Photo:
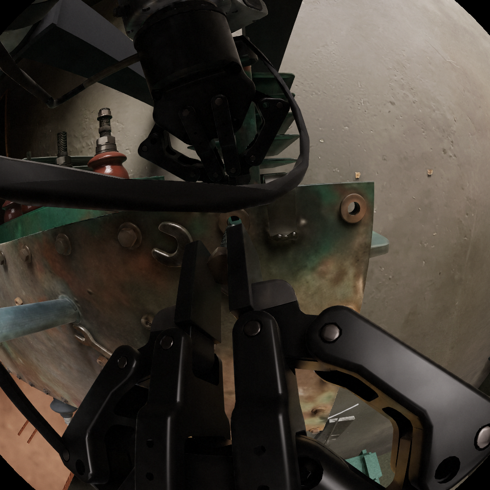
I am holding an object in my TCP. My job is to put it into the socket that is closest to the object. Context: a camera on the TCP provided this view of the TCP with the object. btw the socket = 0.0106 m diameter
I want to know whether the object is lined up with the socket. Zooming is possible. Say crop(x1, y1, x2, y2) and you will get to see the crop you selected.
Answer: crop(190, 170, 290, 270)
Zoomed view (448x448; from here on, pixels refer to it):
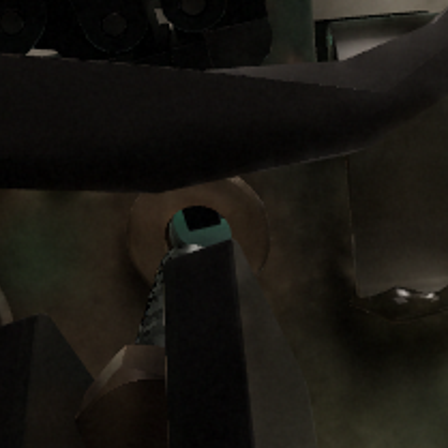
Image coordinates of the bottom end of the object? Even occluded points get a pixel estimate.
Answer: (191,274)
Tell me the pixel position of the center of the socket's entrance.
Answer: (197,238)
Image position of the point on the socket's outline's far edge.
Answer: (189,270)
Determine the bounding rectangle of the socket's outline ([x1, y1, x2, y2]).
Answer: [163, 205, 231, 270]
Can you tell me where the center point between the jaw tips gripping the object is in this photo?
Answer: (151,367)
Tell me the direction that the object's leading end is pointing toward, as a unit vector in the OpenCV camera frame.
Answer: [0.02, -0.39, 0.92]
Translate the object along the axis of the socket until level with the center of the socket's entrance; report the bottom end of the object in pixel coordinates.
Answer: (206,215)
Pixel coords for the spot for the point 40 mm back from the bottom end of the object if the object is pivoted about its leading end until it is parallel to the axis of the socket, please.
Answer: (160,403)
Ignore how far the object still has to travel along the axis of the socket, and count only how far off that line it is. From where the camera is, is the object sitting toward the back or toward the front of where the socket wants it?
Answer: front
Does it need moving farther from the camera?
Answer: Yes.
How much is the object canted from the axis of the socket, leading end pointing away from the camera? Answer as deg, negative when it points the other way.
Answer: -1.6
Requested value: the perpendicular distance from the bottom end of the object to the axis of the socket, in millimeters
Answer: 4.1 mm
